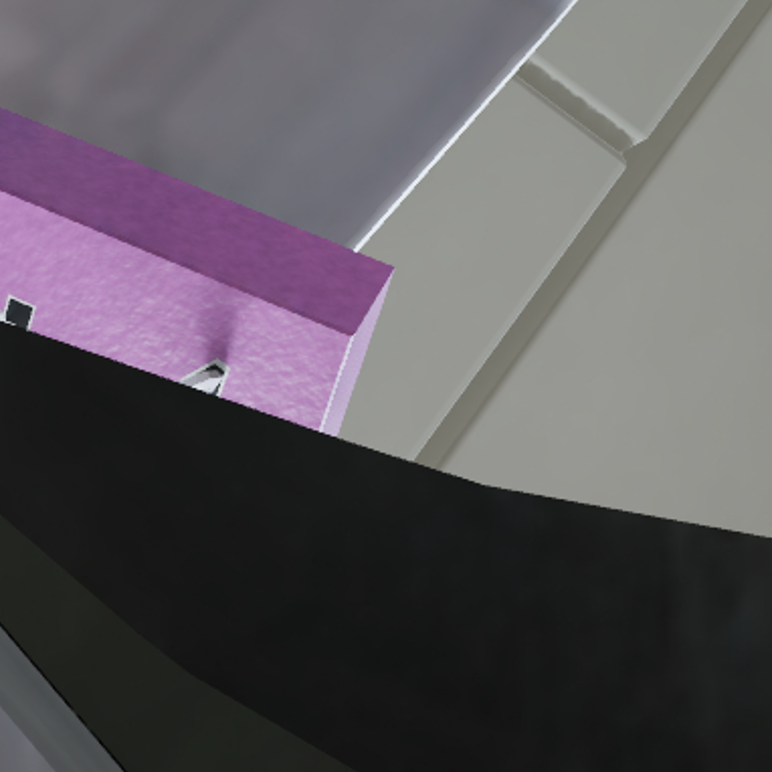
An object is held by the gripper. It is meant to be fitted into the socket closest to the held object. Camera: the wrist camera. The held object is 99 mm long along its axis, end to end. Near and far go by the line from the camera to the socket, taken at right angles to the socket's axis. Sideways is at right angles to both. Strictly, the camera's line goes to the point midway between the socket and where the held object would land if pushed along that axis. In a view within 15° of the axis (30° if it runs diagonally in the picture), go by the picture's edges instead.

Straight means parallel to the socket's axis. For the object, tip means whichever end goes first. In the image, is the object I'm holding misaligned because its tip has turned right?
Yes

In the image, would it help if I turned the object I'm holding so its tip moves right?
No

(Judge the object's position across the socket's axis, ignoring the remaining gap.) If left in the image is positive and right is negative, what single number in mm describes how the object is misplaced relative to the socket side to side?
-0.6 mm

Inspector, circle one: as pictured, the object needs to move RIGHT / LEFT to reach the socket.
Left

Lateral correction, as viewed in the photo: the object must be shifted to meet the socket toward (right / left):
Left

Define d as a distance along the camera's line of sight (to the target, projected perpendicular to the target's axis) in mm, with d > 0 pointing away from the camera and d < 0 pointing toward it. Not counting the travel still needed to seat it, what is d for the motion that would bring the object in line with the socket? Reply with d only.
2.5
